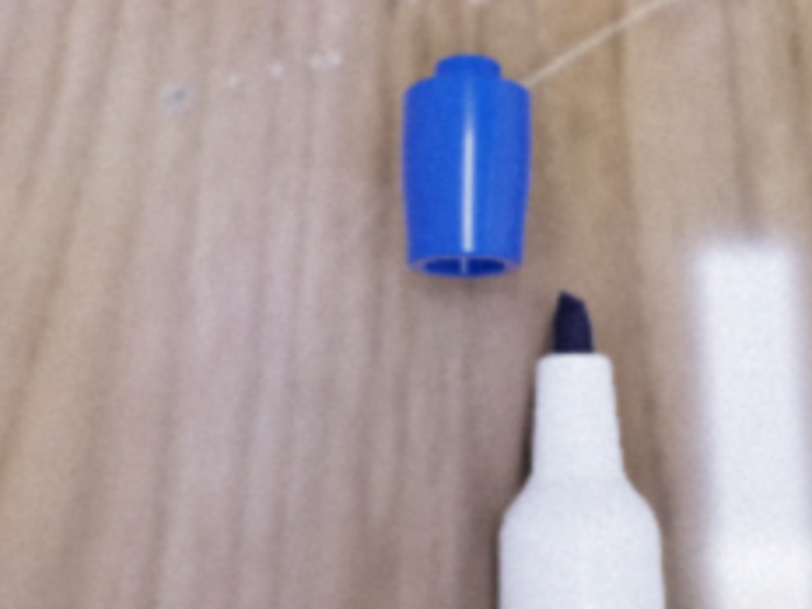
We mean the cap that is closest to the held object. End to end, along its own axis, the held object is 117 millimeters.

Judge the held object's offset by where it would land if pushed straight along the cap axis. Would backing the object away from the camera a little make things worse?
No
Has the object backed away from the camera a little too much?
No
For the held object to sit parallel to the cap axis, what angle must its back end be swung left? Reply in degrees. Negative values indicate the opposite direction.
0
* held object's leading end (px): (567, 287)
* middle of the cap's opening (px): (464, 267)
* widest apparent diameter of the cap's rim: 81 px
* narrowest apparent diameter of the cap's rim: 17 px
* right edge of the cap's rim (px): (505, 266)
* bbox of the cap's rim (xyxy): [424, 258, 505, 275]
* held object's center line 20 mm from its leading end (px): (572, 461)
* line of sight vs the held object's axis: 79 degrees
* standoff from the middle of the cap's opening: 3.7 mm
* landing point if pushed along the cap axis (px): (566, 258)
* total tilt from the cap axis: 1 degree
